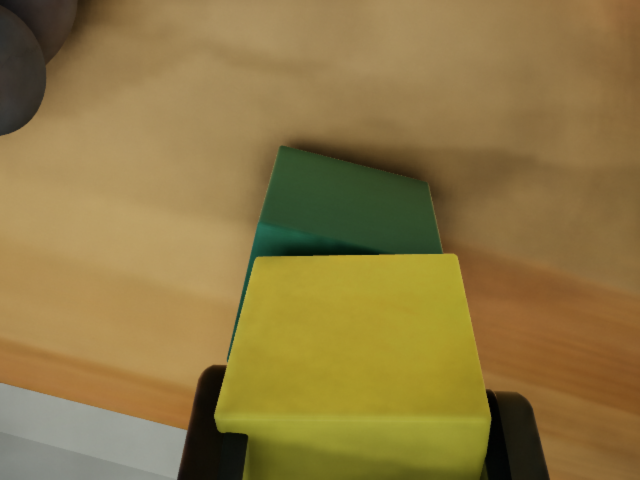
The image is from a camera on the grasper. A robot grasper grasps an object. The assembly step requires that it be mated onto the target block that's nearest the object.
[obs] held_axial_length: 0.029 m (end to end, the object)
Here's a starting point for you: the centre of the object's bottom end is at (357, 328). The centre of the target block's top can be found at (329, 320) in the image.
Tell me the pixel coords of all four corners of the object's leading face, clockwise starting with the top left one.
(254, 254), (457, 251), (446, 392), (275, 391)

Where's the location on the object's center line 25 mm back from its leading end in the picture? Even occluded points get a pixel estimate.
(354, 467)

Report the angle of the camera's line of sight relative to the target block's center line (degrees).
39.8°

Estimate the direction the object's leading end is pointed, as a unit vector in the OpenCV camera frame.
[0.06, -0.56, 0.83]

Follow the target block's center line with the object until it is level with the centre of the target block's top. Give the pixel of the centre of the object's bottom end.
(357, 318)

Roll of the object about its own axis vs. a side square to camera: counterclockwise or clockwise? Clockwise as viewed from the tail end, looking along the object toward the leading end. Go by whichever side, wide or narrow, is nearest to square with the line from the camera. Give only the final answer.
Counterclockwise

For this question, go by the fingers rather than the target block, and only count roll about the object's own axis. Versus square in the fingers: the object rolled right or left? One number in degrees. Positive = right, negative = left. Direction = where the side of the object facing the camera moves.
-6.2

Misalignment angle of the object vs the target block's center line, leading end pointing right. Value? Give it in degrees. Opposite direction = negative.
0.6

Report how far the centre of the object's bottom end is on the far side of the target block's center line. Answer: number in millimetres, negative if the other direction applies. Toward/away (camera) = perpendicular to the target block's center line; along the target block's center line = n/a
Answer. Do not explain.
-0.5

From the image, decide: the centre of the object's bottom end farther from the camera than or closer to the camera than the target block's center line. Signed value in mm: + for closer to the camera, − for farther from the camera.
0.5

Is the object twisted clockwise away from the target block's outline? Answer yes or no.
No

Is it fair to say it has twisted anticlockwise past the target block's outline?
Yes

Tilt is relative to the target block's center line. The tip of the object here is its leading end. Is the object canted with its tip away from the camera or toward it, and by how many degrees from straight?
Tip toward the camera, 2.0°

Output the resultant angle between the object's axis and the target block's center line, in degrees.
2.1°
